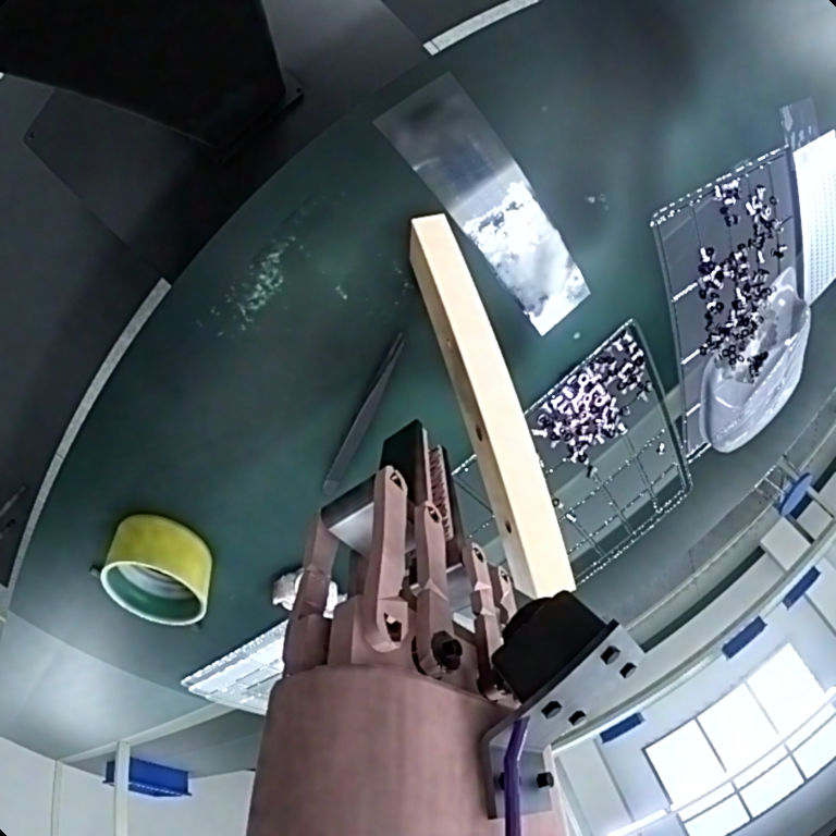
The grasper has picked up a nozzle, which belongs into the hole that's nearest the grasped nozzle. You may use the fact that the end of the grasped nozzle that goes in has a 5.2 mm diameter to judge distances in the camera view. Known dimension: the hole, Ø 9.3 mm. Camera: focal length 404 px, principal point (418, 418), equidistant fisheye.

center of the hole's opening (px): (478, 432)
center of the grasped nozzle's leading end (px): (427, 447)
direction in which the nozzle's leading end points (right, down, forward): [0.94, -0.33, 0.03]
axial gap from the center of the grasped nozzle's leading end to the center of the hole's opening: 23.7 mm
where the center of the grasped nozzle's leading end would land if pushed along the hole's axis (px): (475, 433)

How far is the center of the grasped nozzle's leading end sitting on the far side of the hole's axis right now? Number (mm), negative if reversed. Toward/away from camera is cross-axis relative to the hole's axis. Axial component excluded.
6.8

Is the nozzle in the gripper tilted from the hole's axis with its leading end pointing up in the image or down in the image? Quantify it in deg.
4 degrees up
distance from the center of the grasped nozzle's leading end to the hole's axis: 6.8 mm
